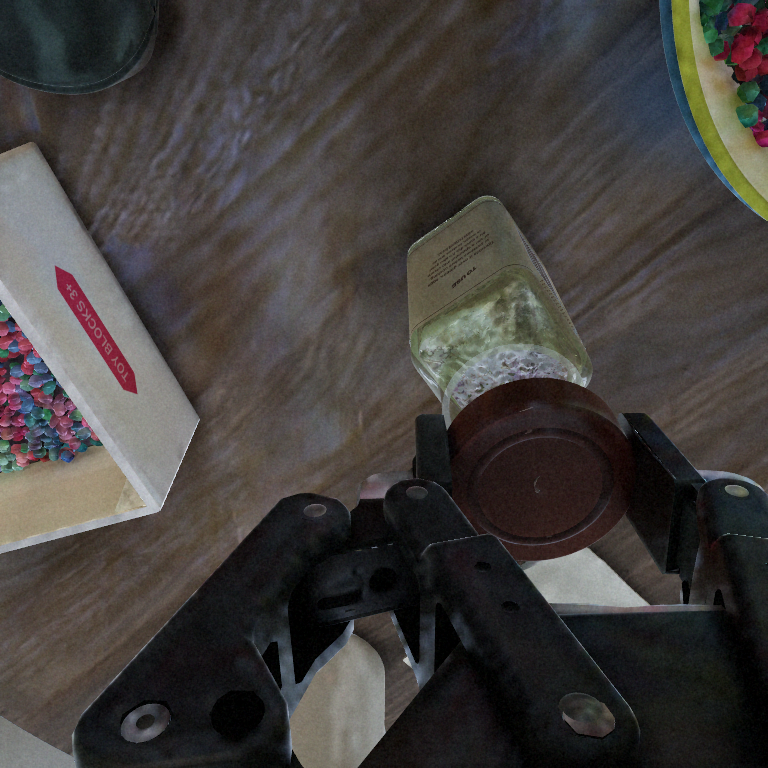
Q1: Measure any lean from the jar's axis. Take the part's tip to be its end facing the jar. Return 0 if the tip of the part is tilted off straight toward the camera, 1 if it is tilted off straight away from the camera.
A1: 1

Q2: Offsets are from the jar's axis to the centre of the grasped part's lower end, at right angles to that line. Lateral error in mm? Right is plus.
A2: 0.6 mm

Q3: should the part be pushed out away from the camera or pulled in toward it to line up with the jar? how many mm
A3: pulled in toward the camera, 1.9 mm
